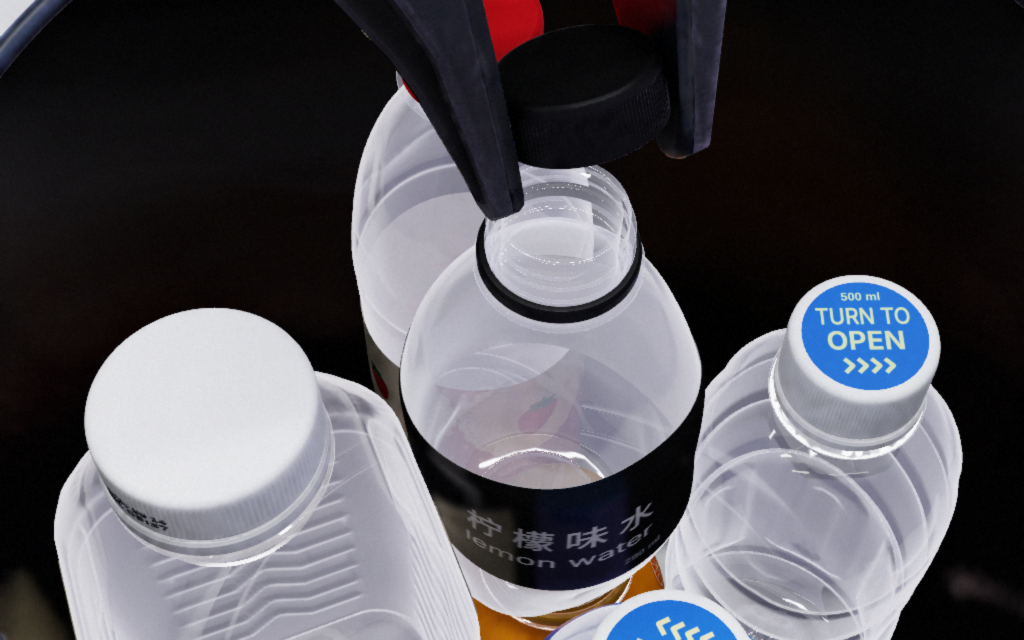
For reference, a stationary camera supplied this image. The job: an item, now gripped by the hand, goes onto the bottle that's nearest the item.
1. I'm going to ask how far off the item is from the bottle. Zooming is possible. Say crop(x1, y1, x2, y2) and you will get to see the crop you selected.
crop(380, 0, 770, 390)
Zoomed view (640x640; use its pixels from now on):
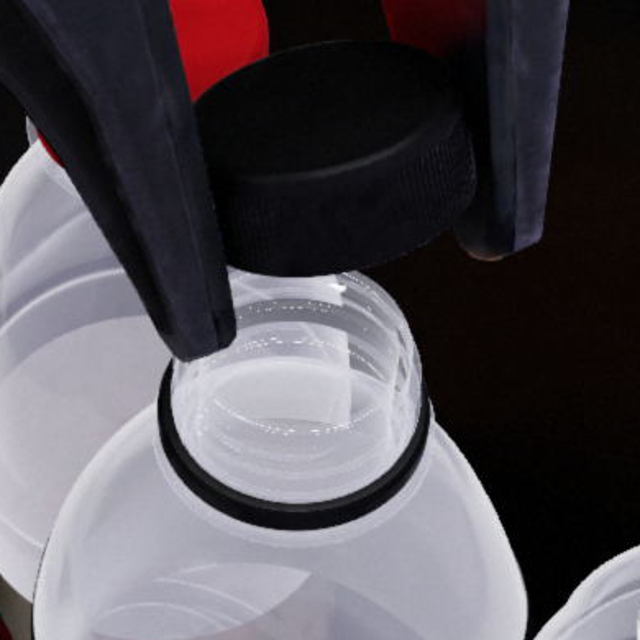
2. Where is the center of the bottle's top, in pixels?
(299, 343)
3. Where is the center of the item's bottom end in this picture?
(334, 200)
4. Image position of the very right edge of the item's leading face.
(477, 179)
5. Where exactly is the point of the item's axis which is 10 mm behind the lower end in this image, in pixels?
(318, 116)
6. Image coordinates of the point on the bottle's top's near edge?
(291, 436)
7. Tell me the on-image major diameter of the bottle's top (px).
228
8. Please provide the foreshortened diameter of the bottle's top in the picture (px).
180
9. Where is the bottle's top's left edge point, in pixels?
(184, 334)
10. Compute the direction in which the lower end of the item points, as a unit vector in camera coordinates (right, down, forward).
[0.21, 0.78, 0.60]
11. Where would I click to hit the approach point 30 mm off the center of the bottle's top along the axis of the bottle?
(312, 153)
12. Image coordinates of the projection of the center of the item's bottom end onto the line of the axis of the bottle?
(304, 263)
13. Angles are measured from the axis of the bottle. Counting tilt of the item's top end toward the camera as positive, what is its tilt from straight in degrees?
-18.1°
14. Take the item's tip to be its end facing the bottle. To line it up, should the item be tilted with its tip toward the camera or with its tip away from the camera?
Tilt it 18.1° with its tip away from the camera.
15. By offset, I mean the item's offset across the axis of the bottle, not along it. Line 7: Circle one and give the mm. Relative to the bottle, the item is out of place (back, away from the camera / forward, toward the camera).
Back, away from the camera, 9.0 mm
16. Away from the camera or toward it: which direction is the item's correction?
Toward the camera.
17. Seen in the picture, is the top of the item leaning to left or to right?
left
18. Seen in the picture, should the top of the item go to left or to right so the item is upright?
right
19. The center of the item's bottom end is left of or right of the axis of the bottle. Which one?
Right
